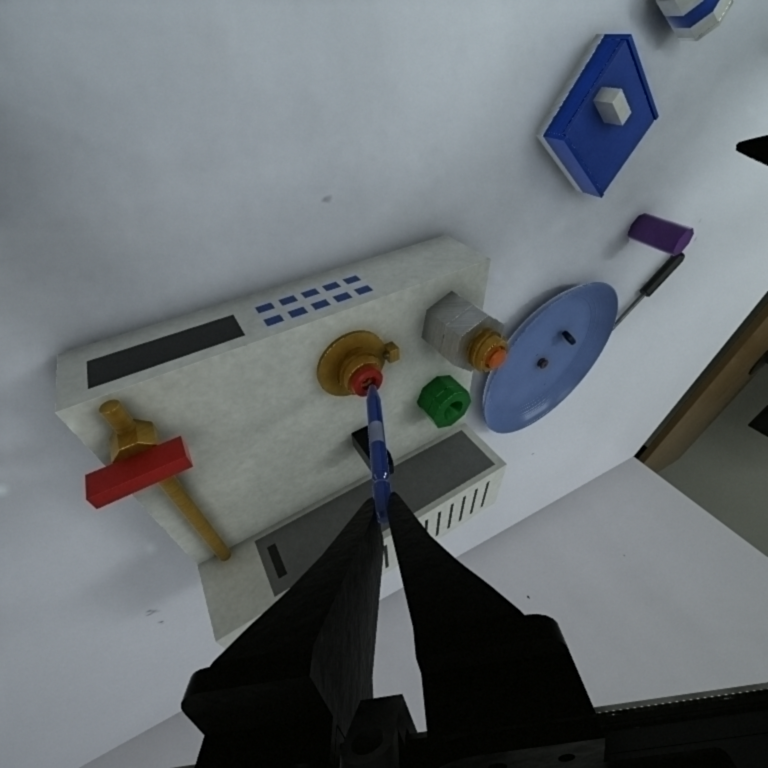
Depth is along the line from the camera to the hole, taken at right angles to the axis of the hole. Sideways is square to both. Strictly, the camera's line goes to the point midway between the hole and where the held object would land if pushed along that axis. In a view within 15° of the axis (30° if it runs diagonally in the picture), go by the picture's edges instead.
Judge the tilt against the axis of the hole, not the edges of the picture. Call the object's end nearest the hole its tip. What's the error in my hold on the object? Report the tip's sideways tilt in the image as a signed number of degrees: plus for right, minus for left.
23.2°
